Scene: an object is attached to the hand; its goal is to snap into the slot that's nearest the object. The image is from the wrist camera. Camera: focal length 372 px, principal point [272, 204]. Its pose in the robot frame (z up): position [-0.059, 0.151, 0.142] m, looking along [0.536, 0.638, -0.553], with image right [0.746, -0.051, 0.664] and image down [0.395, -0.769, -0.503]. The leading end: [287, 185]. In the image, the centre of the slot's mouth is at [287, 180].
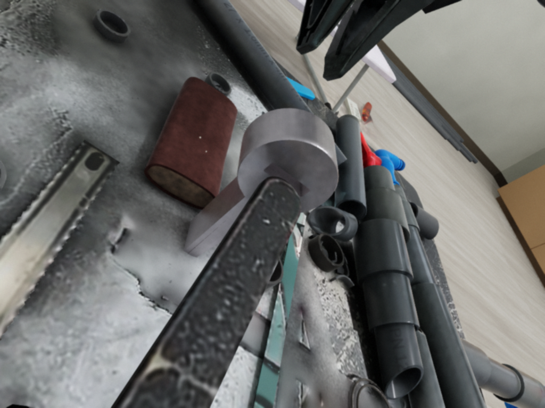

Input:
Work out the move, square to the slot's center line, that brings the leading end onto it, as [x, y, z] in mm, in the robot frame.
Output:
[-0.1, 0.0, 0.0]
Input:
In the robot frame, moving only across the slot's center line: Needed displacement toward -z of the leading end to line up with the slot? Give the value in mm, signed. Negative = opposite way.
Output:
0.0
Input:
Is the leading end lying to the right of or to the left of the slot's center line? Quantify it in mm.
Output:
0.0 mm
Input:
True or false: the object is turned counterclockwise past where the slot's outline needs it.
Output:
True
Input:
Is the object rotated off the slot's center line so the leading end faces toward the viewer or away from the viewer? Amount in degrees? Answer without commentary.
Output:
7° away
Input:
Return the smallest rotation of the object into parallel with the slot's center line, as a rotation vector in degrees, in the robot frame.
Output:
[-7, 1, 18]
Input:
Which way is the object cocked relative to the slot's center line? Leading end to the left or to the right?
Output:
Right
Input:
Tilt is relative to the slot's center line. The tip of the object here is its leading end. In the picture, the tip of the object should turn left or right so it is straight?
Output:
left
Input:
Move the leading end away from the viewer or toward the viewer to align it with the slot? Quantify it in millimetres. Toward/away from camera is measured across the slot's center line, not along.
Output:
0.1 mm toward
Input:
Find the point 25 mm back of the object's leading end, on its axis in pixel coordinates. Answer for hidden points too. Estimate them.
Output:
[265, 224]
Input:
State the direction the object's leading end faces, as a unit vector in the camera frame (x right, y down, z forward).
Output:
[0.34, -0.59, 0.73]
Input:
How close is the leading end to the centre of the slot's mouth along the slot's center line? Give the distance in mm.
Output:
3.1 mm
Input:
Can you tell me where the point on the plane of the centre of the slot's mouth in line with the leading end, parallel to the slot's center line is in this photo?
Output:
[287, 180]
